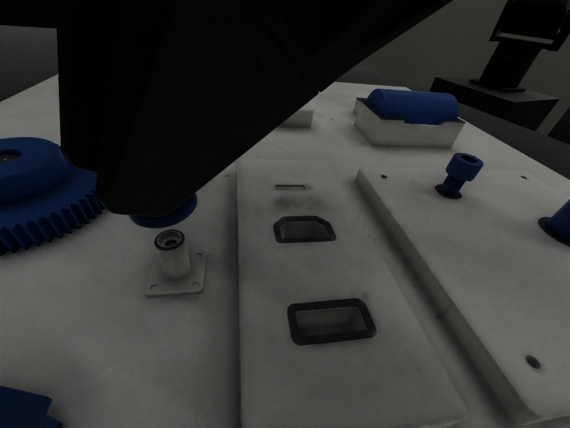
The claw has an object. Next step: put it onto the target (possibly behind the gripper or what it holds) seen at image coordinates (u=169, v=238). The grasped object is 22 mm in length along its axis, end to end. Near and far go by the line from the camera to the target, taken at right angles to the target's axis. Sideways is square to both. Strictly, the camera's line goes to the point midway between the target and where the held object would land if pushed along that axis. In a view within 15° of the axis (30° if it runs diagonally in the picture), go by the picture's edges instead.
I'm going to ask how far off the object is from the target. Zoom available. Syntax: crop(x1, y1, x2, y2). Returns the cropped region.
crop(50, 160, 260, 370)
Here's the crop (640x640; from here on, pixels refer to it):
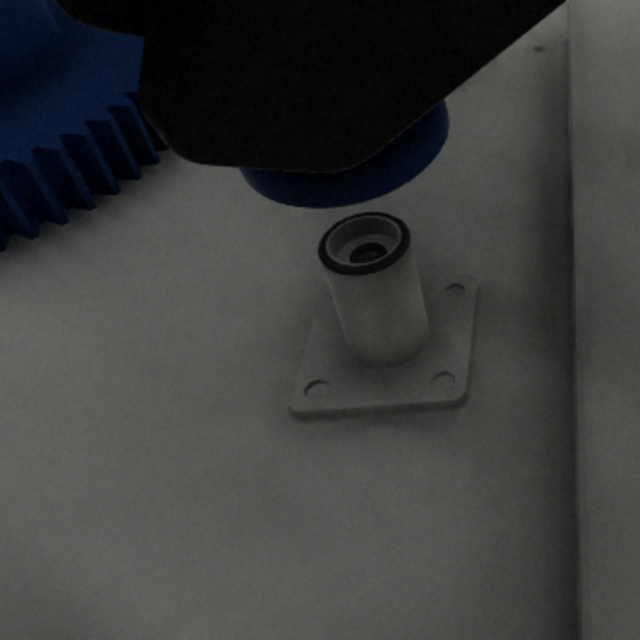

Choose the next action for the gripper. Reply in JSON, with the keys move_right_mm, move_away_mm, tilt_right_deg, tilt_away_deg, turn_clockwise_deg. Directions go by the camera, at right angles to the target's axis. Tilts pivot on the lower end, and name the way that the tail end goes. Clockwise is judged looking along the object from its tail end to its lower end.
{"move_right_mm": -0.9, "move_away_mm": 10.7, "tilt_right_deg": 5, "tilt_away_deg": 3, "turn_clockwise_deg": 0}

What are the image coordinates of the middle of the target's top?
(364, 239)

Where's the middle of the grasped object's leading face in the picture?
(349, 139)

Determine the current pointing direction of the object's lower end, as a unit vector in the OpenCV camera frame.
[-0.04, 0.71, 0.71]

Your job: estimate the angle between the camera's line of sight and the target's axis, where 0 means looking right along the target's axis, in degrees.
46°

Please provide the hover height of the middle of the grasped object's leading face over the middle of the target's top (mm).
20.3 mm

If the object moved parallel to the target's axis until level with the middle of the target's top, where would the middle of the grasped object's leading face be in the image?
(394, 316)

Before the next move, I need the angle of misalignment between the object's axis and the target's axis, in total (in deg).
6°
